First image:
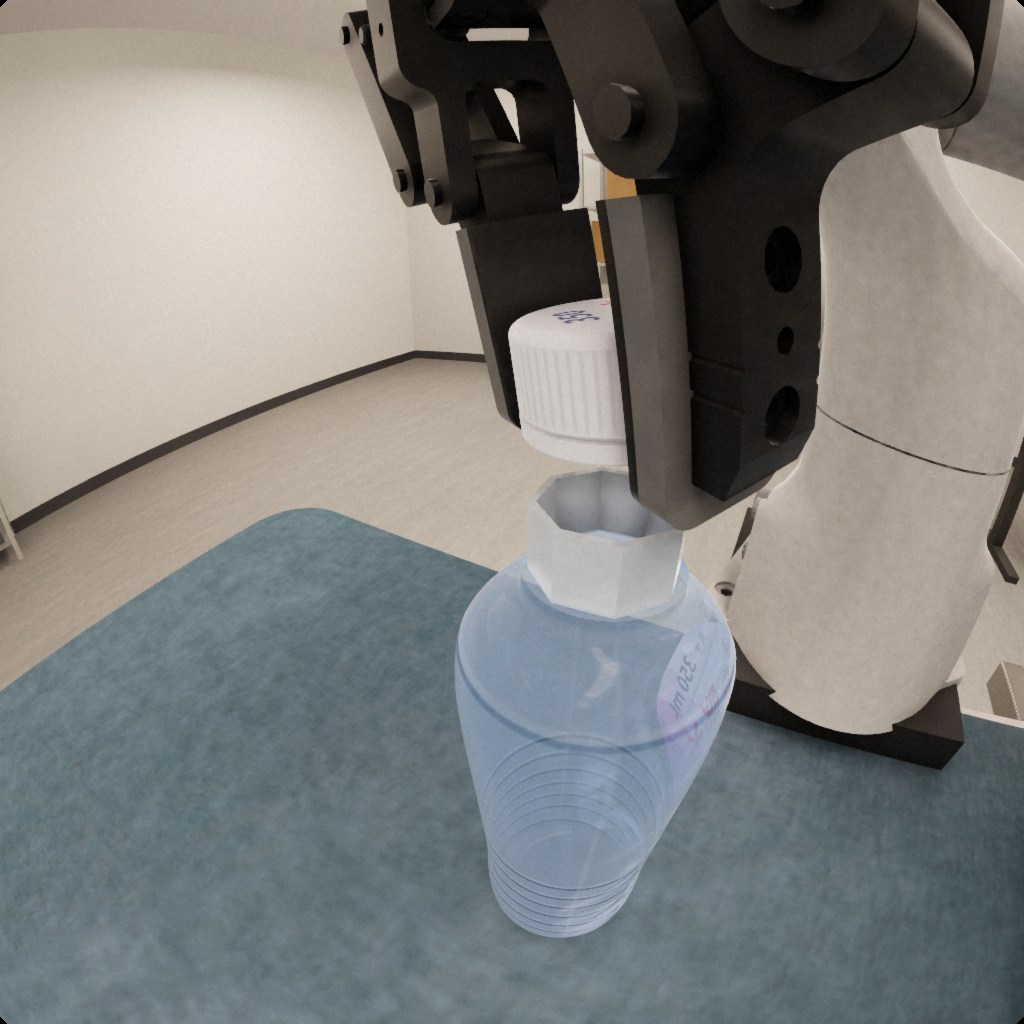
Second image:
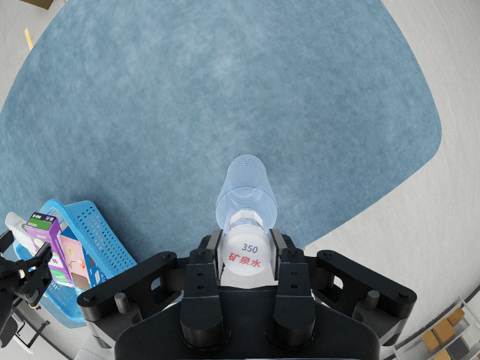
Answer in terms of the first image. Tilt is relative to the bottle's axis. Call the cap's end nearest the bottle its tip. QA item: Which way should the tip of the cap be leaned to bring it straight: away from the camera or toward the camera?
The tip should be leaned 4° toward the camera.

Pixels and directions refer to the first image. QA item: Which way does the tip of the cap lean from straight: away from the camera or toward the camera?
The tip leans 4° away from the camera.

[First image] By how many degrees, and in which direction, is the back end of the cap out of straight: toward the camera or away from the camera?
4°, toward the camera

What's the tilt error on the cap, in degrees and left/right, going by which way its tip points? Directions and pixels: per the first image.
7° right

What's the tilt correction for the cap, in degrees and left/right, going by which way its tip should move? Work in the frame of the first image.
7° left

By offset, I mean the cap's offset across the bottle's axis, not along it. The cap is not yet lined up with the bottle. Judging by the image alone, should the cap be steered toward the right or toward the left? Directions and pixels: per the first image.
Toward the left

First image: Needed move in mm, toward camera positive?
1.8 mm

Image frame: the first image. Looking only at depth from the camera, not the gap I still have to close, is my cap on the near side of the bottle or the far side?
It's on the far side.

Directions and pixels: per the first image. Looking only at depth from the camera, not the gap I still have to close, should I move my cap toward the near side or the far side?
Toward the near side.
